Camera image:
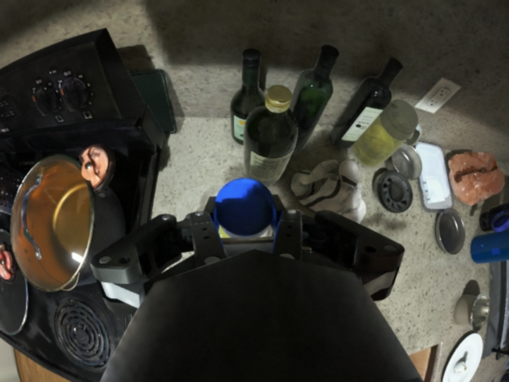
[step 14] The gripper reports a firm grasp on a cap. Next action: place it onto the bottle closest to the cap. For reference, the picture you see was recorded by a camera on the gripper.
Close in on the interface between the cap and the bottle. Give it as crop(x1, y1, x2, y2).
crop(170, 150, 320, 300)
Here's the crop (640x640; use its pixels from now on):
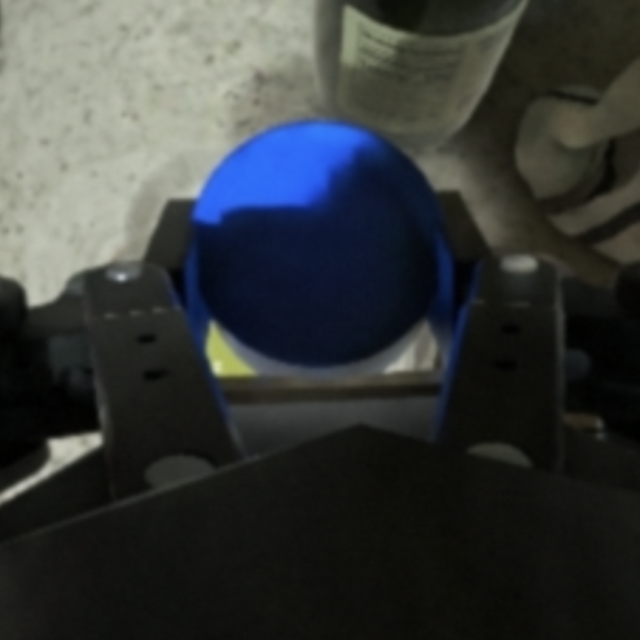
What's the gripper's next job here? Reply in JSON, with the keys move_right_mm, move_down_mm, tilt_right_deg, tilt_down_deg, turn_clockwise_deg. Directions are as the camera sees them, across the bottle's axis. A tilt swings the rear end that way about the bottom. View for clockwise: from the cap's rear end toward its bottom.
{"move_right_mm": -23.4, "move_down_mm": -14.7, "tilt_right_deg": 1, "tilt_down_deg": 4, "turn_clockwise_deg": 0}
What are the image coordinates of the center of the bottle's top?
(207, 230)
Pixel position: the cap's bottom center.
(318, 280)
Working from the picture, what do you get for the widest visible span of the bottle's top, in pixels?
170 px
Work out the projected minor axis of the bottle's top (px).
163 px
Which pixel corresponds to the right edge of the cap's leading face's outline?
(431, 281)
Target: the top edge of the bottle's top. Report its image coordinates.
(211, 148)
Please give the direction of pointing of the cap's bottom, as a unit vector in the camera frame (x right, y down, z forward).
[-0.04, 0.36, 0.93]
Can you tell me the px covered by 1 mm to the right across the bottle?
4.7
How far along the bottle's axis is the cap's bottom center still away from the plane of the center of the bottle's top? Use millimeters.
22.2 mm
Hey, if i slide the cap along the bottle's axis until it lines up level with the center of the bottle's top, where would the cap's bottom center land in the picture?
(317, 300)
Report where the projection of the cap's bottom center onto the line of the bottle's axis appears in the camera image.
(196, 201)
